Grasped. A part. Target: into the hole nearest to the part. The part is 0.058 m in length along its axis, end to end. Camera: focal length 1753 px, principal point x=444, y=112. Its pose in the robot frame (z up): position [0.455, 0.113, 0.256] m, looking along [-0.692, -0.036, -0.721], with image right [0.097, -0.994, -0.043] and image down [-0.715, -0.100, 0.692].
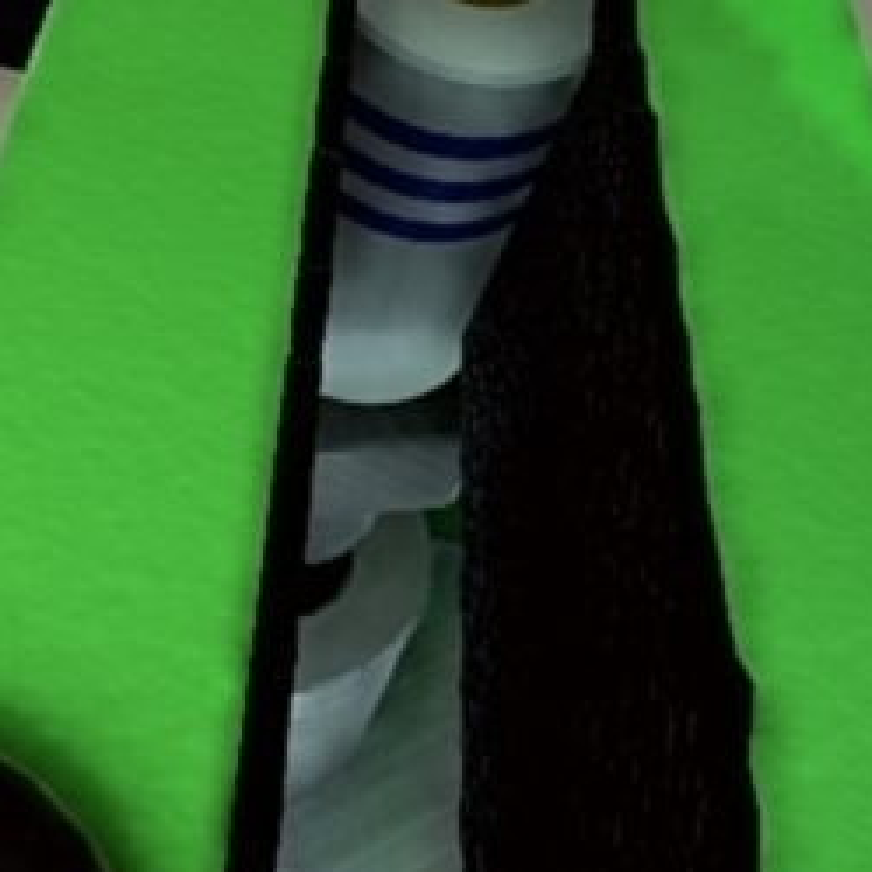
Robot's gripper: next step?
Tilt the part's back end 13° further from the camera, pivoting on its leading end. Then guide it straight in.

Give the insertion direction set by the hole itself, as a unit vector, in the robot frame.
[-0.99, 0.15, 0.02]

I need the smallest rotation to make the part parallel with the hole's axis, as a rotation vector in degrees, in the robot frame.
[2, 13, -2]
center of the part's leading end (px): x=297, y=483
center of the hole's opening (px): x=271, y=537
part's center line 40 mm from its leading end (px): x=422, y=111
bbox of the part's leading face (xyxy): [211, 405, 381, 566]
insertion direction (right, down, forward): [-0.25, 0.71, 0.66]
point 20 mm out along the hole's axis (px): x=340, y=331
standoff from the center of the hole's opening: 5.6 mm
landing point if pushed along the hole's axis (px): x=279, y=535
